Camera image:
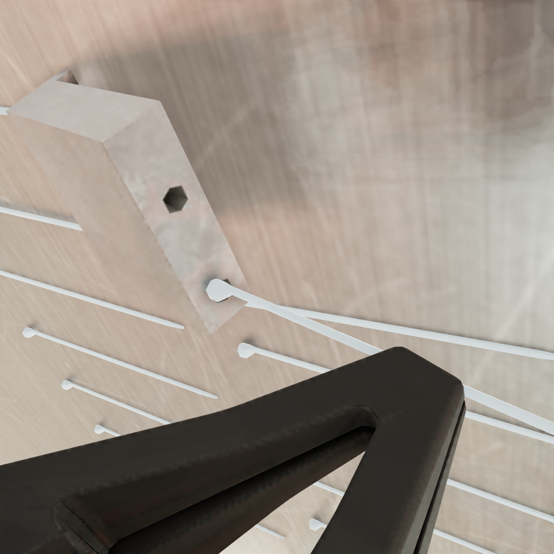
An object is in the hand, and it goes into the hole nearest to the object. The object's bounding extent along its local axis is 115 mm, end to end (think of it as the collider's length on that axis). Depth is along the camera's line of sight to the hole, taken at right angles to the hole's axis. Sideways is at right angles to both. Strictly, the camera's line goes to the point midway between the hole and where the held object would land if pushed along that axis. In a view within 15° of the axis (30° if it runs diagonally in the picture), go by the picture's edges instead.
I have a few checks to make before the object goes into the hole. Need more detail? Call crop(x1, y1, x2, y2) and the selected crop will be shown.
crop(170, 210, 350, 390)
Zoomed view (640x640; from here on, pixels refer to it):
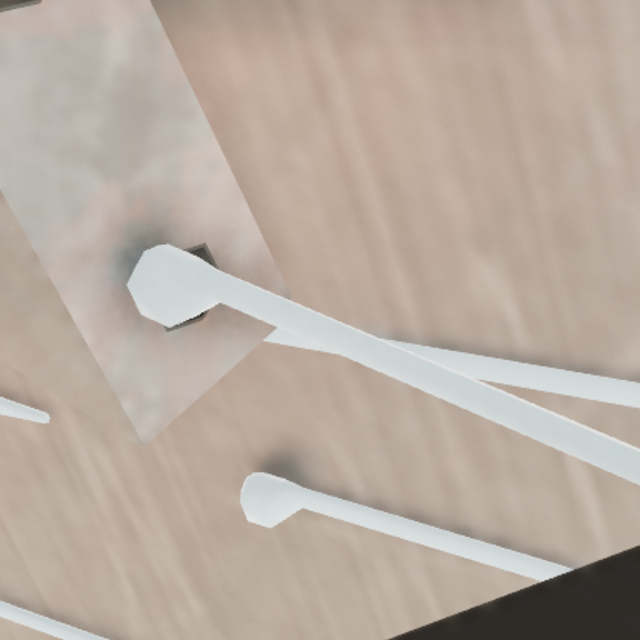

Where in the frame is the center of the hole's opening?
x=186, y=287

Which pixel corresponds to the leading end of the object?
x=141, y=273

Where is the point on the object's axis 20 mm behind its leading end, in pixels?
x=377, y=376

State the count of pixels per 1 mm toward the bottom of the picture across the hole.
15.5

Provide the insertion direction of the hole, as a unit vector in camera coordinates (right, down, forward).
[-0.65, -0.29, 0.70]

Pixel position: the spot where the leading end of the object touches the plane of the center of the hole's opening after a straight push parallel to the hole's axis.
x=136, y=270

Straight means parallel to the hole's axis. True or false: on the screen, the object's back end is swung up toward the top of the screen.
True

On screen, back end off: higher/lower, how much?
Higher, 3°

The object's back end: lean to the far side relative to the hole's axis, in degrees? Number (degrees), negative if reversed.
7

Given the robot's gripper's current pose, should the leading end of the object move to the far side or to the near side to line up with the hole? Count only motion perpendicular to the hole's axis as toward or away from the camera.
far side
